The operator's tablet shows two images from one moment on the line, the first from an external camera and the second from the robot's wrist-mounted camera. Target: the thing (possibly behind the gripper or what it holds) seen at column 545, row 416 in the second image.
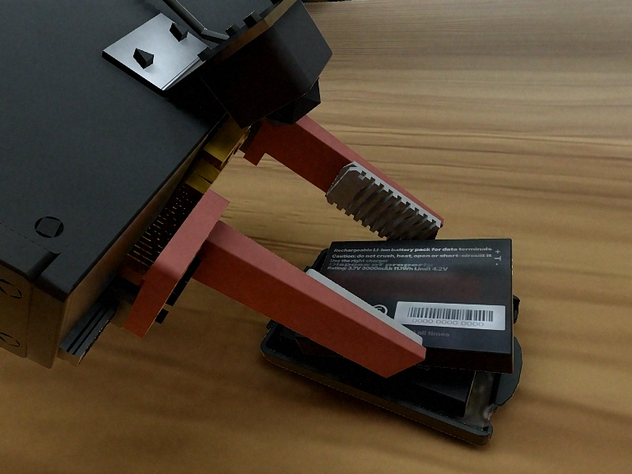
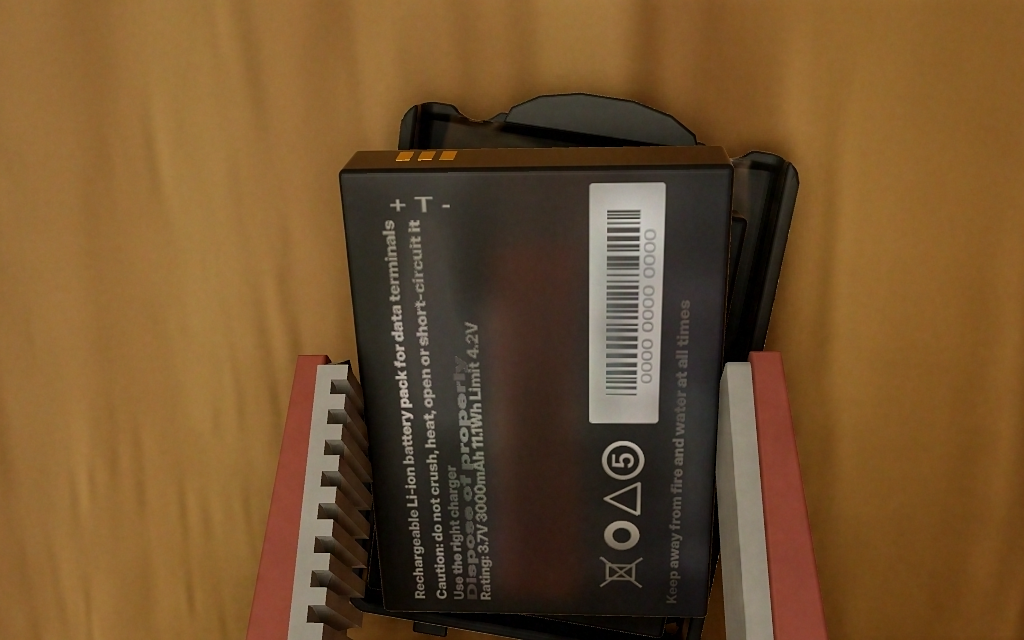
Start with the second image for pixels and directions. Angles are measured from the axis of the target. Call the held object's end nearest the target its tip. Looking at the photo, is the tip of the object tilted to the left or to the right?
To the left.
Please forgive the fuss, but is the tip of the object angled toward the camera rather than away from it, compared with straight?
Yes
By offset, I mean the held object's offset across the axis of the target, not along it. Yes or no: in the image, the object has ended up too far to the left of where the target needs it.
Yes
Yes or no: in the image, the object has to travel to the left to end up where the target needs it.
No
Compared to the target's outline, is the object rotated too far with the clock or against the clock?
against
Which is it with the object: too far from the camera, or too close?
Too close to the camera, 8 mm.
